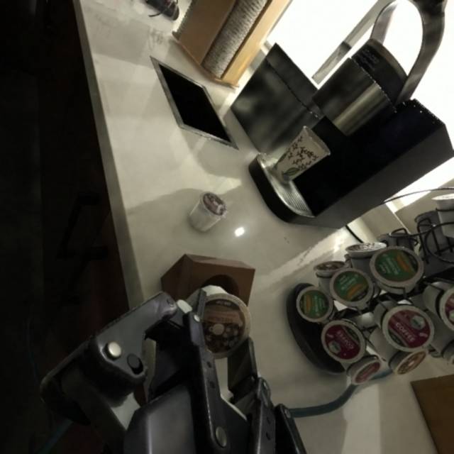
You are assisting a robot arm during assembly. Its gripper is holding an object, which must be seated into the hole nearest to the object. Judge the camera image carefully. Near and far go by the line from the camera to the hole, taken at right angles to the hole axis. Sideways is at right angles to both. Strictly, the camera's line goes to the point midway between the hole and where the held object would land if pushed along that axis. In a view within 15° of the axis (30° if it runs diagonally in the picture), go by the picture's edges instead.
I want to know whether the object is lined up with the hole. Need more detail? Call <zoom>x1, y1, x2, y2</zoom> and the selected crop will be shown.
<zoom>130, 260, 250, 380</zoom>
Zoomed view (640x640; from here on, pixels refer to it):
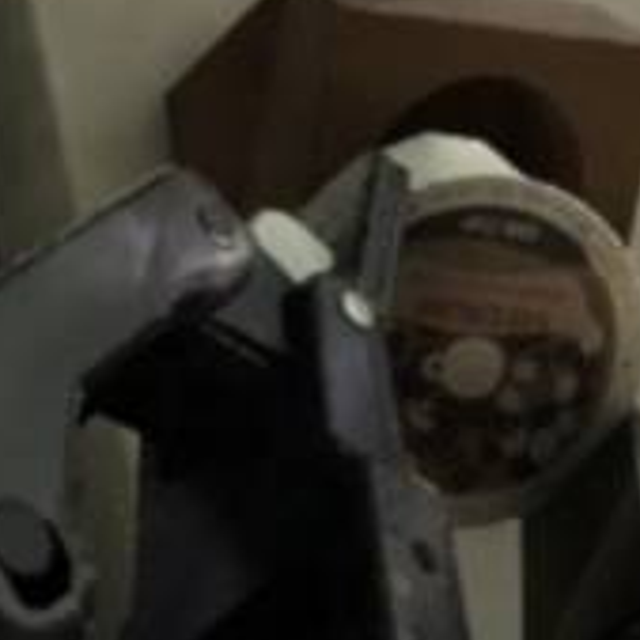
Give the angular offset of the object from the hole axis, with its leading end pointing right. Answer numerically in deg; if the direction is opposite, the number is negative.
7
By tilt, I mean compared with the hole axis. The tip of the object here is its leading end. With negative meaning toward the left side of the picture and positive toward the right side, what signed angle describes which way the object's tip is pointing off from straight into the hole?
+7°
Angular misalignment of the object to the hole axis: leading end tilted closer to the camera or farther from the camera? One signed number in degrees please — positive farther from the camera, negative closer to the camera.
11
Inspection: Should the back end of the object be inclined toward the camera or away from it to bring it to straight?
The back end should be inclined 11° away from the camera.
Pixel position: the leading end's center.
[432, 236]
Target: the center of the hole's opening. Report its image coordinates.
[475, 193]
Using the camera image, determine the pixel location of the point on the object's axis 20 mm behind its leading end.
[449, 282]
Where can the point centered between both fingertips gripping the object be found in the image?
[466, 321]
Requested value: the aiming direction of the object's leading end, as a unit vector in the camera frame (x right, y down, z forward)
[-0.20, -0.05, 0.98]
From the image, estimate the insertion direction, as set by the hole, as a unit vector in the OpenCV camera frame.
[-0.40, -0.11, 0.91]
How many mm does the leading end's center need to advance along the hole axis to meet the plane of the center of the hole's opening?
4.6 mm
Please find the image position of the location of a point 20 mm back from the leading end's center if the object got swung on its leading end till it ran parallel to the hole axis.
[474, 286]
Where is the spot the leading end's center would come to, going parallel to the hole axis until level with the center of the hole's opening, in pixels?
[423, 225]
